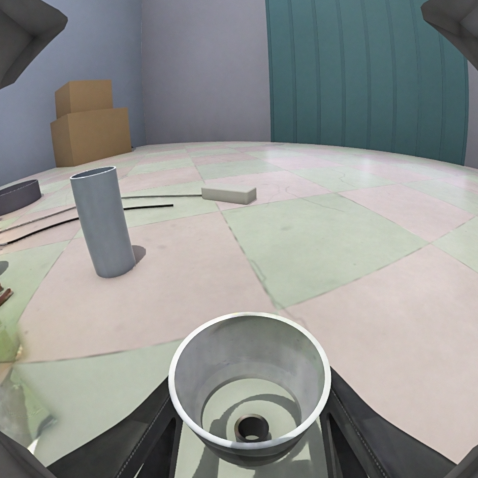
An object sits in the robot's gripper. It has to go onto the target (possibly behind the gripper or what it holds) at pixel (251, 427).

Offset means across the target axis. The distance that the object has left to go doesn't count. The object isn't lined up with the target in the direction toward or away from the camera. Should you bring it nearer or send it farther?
Nearer
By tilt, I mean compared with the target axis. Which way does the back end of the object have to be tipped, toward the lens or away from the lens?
Away from the lens
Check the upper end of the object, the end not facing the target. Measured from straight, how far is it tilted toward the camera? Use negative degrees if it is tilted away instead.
5°
